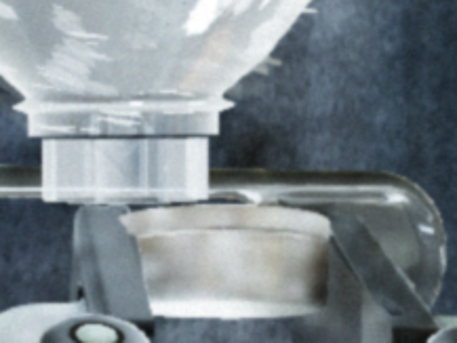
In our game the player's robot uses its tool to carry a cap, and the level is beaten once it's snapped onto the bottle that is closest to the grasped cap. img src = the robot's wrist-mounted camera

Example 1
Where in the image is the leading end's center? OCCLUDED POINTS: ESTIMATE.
(219, 221)
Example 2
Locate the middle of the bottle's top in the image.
(123, 198)
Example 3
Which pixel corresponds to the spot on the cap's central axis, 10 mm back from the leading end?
(220, 296)
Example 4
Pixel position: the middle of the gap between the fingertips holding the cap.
(208, 273)
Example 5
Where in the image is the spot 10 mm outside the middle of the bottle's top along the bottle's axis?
(123, 271)
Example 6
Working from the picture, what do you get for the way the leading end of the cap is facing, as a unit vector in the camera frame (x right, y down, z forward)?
[0.02, -0.99, 0.15]
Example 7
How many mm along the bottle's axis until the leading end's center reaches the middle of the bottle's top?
3.1 mm
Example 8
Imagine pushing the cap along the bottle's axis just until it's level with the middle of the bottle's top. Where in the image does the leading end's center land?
(219, 198)
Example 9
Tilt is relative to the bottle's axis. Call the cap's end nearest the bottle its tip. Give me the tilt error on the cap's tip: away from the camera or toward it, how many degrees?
Away from the camera, 13°
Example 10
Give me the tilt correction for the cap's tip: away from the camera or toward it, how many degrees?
Toward the camera, 13°
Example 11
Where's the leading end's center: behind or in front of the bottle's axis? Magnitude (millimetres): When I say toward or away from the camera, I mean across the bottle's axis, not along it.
Hard to tell from this view: somewhere between 10.0 mm in front and 8.0 mm behind. A closer look or another angle would help.
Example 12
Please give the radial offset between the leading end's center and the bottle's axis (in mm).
13.0 mm
